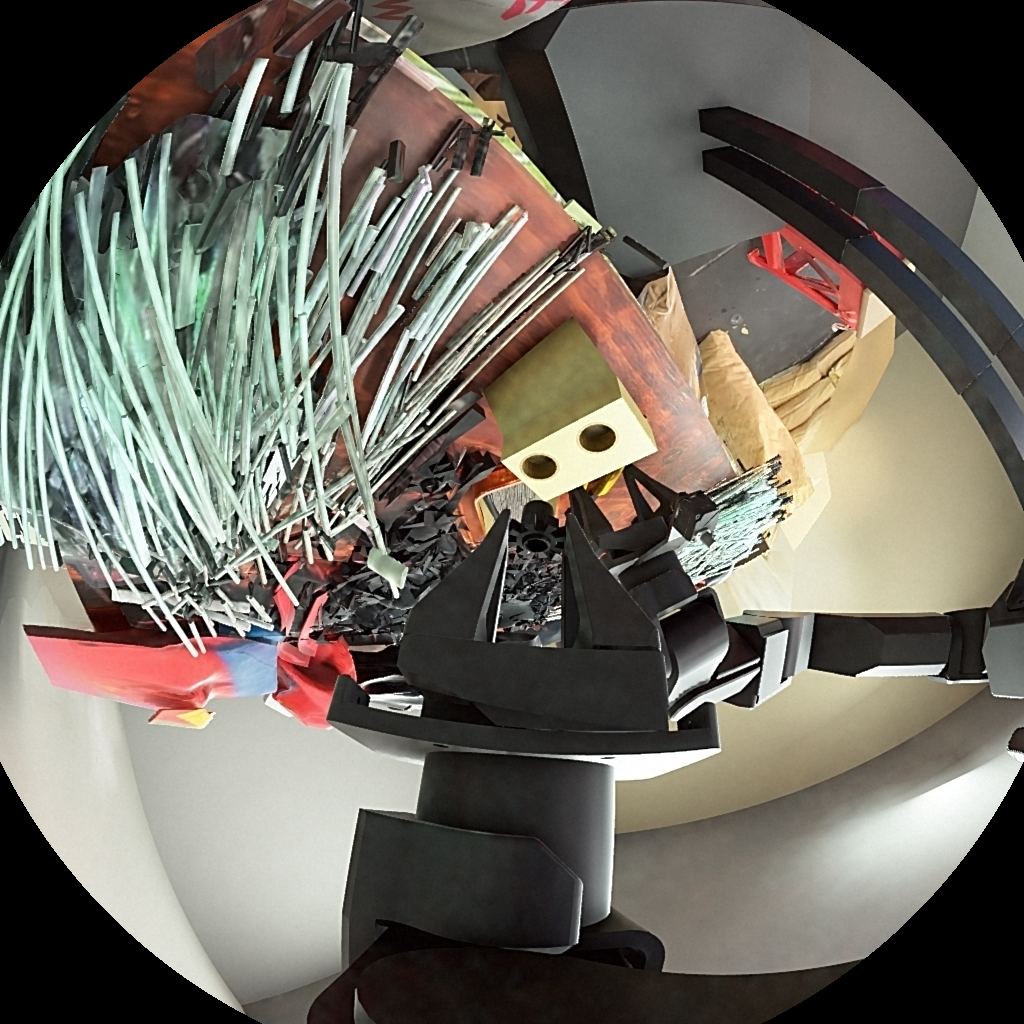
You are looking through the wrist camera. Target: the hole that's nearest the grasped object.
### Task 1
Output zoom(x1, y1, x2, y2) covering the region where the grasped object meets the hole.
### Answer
zoom(480, 400, 650, 570)
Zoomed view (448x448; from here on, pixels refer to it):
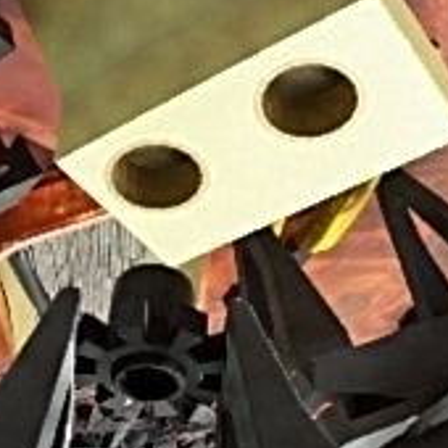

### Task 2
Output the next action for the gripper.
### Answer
Shift the grasped object 8.5 mm away from the camera. Then guide it straight in.

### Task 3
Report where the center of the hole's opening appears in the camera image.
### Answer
(156,178)

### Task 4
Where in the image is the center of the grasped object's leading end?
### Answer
(154,286)

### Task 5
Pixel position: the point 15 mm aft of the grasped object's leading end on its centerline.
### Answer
(149,358)

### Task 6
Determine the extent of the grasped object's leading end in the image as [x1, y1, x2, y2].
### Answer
[113, 259, 194, 311]

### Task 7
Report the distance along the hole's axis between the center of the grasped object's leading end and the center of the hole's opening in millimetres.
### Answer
34.3 mm

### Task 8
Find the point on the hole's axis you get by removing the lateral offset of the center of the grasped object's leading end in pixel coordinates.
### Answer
(152,316)

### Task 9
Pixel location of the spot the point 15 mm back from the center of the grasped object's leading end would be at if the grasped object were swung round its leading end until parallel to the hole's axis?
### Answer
(151,358)

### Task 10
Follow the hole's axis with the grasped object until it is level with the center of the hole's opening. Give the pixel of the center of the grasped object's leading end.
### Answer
(158,146)
